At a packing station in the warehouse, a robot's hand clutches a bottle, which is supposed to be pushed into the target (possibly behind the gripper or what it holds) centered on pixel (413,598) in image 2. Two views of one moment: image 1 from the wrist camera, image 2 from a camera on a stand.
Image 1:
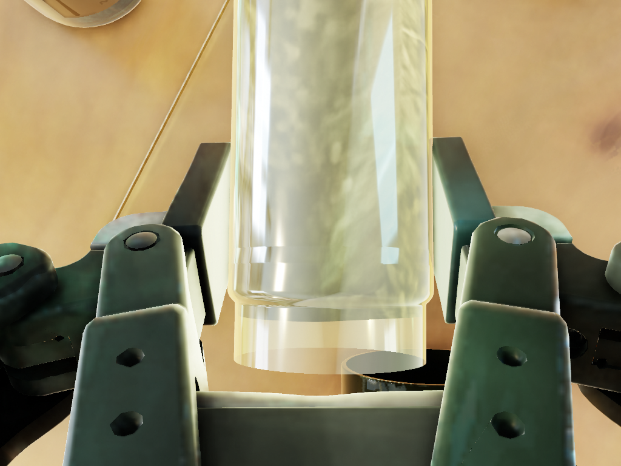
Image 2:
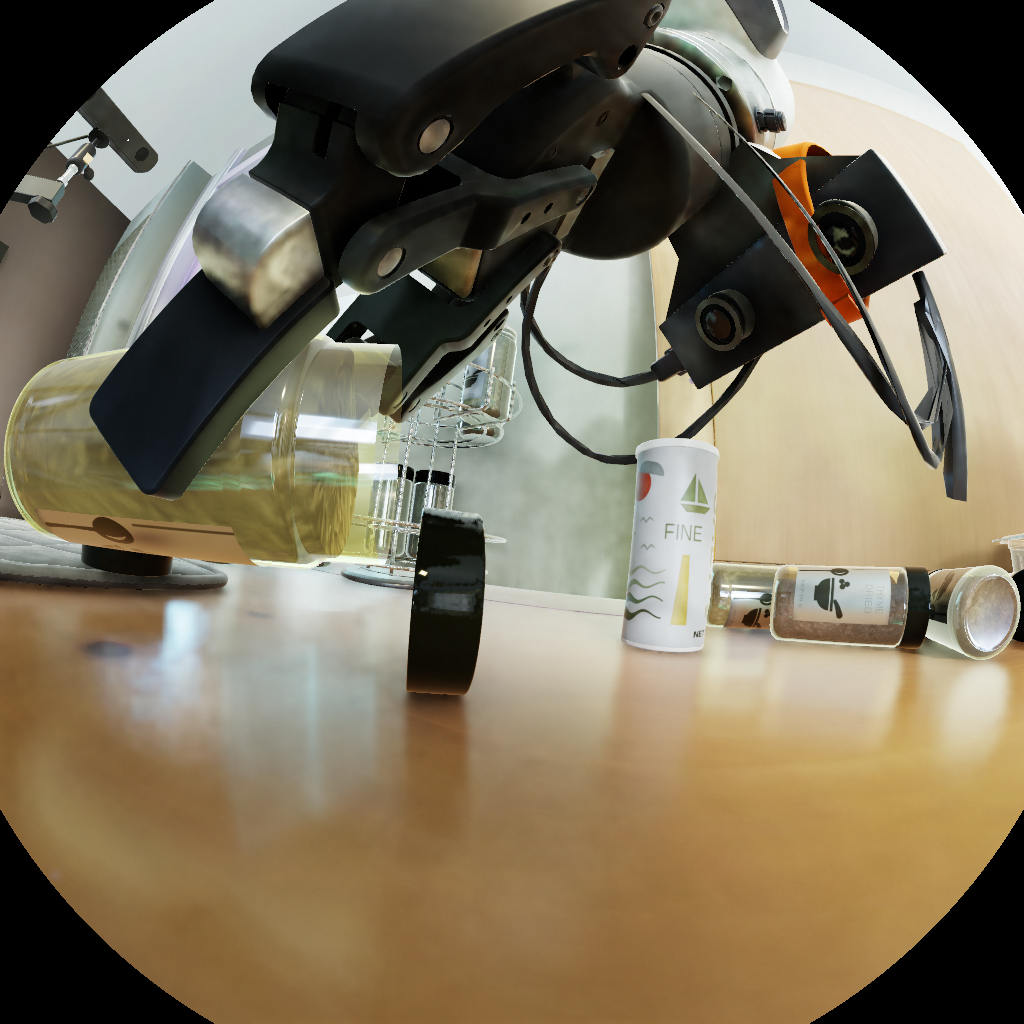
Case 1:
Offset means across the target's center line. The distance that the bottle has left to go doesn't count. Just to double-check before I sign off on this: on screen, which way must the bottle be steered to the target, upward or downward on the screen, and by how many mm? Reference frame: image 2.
Downward, 28.7 mm
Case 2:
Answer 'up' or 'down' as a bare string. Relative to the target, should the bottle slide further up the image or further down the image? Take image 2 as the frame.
down
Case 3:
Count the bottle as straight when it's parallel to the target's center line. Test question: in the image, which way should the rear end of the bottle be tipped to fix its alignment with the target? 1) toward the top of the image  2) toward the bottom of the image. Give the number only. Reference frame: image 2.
1
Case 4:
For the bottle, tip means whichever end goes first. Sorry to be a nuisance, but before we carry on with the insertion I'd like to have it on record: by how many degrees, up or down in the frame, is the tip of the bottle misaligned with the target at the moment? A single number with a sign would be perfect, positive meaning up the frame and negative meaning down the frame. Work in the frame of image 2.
+4°
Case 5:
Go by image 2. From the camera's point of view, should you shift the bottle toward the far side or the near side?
The far side
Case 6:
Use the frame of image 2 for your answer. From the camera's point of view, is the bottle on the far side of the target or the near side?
The near side
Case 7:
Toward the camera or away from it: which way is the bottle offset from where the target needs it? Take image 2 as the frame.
Toward
